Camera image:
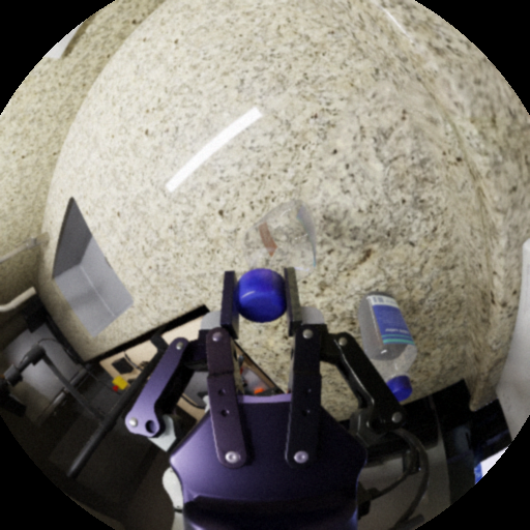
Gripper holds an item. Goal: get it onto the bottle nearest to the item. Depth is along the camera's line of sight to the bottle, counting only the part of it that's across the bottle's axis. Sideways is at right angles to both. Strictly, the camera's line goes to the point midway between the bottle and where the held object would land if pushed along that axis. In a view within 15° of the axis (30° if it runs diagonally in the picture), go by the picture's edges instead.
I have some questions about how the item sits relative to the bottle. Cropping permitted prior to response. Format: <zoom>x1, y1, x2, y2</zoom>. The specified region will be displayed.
<zoom>220, 230, 330, 340</zoom>
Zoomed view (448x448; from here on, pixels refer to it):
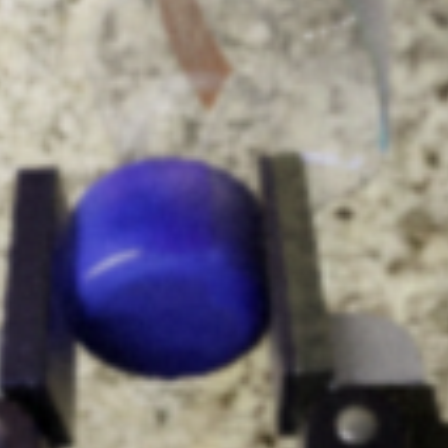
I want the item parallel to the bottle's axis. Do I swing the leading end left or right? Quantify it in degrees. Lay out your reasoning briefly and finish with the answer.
Leading end at (168, 232)
10 mm back along its center line: (169, 280)
If it were straight, that would be at (151, 266)
The difference has a component of 21.5 px right
At about 6.85 px/mm, that's 21.5 / 6.85 = 3.1 mm
Its rear end leans asin(3.1 / 10) = 18° that way, so its leading end points left
So: right, 18°
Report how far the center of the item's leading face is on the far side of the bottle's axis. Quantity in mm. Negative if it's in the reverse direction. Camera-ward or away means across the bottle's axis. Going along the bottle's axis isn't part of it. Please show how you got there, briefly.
Leading end at (168, 232), bottle at (202, 162)
Gap along the axis ≈ 25.9 mm
Pushed straight on, it lands at (203, 160)
Its miss has a component of 2.1 px toward the camera
Scale that way ≈ 4.84 px/mm
Offset = 2.1 / 4.84 = 0.4 mm
So: -0.4
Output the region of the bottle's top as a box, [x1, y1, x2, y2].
[124, 85, 284, 233]
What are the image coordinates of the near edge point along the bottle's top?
(236, 93)
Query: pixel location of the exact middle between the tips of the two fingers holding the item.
(166, 195)
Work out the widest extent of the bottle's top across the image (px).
164 px
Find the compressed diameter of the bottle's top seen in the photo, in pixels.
144 px
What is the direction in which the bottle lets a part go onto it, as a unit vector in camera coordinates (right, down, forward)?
[0.23, -0.41, 0.88]
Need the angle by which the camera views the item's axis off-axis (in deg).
45°
